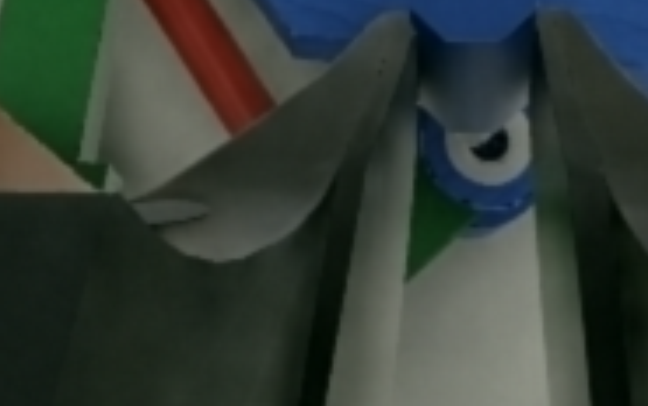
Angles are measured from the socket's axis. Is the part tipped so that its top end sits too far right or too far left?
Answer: left
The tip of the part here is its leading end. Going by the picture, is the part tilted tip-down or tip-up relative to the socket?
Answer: tip-down
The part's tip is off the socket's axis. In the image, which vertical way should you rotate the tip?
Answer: Up
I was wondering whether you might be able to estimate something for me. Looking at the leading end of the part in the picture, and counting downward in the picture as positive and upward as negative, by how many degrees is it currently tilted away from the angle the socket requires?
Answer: +10.0°
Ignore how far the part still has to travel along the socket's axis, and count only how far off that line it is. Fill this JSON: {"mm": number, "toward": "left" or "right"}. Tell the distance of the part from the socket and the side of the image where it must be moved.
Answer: {"mm": 4.7, "toward": "right"}
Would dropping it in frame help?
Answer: No
